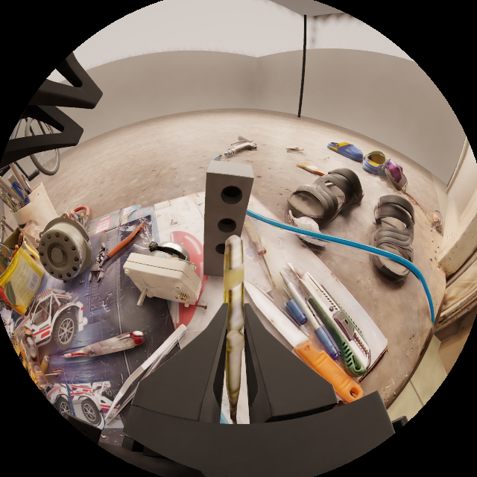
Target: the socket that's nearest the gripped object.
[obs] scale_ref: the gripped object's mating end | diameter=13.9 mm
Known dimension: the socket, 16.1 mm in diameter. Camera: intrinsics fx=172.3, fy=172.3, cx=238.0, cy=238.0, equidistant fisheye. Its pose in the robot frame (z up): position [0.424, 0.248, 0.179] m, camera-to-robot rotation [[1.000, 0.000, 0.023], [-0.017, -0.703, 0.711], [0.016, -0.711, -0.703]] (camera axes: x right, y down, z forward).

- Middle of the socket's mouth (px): [226, 225]
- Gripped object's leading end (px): [234, 237]
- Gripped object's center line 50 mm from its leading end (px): [233, 299]
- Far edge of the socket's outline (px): [226, 232]
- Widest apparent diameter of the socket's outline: 19 px
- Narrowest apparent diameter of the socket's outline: 14 px
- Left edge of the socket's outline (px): [217, 225]
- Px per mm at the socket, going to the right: 1.2
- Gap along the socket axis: 14 mm
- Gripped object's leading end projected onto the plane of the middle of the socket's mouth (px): [234, 225]
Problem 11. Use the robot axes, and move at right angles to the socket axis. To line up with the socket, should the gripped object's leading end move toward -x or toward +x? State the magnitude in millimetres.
-x, 6 mm
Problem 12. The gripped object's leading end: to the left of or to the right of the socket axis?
Right
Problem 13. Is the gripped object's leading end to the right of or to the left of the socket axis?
Right
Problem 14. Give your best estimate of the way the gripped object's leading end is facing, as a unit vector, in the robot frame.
[0.01, 0.99, 0.17]
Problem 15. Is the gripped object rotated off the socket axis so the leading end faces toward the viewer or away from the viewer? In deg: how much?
Toward, 10°
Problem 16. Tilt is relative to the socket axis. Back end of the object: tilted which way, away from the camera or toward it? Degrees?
Away from the camera, 10°
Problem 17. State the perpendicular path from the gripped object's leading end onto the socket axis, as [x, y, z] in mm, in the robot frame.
[-6.4, 0.0, -0.1]
